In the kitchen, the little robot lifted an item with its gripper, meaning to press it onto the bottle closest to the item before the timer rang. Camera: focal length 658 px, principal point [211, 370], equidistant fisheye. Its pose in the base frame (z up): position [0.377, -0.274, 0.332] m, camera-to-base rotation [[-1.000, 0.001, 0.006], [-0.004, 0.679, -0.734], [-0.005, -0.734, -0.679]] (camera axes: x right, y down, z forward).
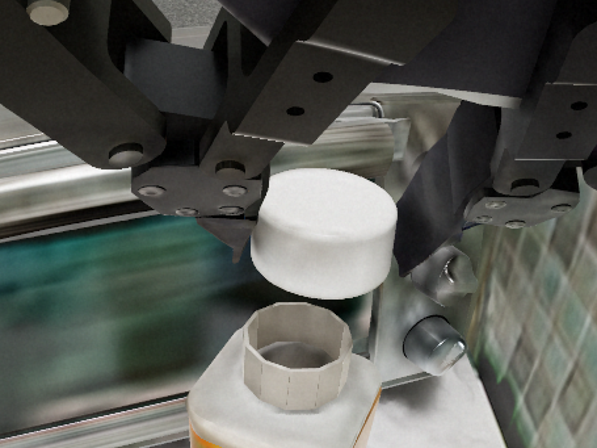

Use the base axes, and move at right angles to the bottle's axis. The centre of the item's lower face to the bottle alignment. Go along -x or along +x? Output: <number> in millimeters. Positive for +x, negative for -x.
4.0
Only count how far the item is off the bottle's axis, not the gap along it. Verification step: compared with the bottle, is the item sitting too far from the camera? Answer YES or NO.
NO
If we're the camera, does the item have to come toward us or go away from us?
away from us
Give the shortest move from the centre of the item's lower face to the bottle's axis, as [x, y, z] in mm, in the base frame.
[4.0, -2.6, 0.0]
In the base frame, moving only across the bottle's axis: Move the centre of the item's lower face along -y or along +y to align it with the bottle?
-y
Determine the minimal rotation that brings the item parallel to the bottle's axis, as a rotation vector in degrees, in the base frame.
[1, 0, 0]
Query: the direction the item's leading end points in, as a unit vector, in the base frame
[0.01, -0.01, -1.00]
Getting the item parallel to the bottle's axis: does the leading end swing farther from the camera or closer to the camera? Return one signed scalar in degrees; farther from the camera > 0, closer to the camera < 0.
0
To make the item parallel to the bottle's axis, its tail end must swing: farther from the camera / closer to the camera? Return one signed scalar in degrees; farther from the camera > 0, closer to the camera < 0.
0
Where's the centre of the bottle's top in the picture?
[298, 335]
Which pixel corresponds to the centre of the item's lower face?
[320, 259]
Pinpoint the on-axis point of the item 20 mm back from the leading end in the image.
[327, 200]
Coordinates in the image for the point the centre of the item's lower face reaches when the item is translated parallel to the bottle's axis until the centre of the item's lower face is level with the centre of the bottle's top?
[310, 340]
